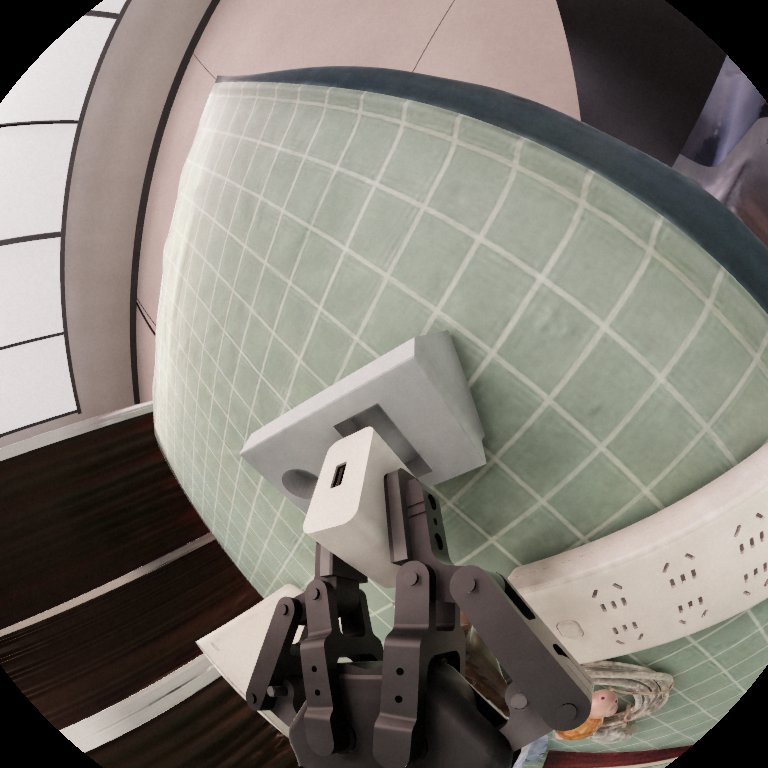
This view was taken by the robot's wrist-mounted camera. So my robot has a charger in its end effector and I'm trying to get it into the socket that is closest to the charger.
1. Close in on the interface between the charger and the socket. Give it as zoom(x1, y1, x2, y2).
zoom(250, 380, 500, 630)
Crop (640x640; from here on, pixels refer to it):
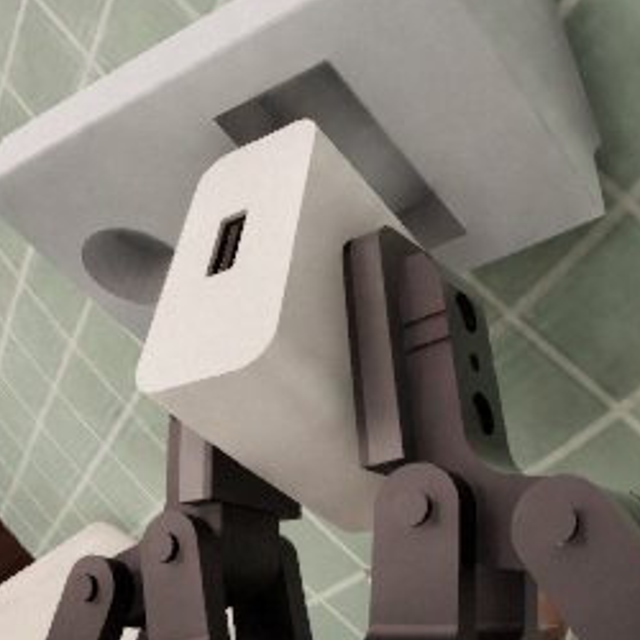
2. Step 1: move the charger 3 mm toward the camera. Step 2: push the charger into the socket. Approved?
Yes. It's already straight, so go ahead.
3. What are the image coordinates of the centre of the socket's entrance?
x=345, y=180
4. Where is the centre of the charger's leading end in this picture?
x=340, y=227
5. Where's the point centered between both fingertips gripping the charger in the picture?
x=317, y=319
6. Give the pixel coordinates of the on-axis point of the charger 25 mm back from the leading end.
x=324, y=333
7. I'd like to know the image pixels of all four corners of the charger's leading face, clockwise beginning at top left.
x=211, y=162, x=311, y=114, x=457, y=283, x=363, y=316
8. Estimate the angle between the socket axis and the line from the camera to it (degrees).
42.7
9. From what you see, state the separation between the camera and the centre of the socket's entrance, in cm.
16.2 cm
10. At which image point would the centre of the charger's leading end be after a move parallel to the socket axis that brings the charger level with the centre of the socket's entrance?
x=344, y=192
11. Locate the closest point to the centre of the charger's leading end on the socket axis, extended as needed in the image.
x=340, y=215
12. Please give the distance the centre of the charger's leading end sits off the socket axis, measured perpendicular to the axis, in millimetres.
3
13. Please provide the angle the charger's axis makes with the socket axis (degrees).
0.5
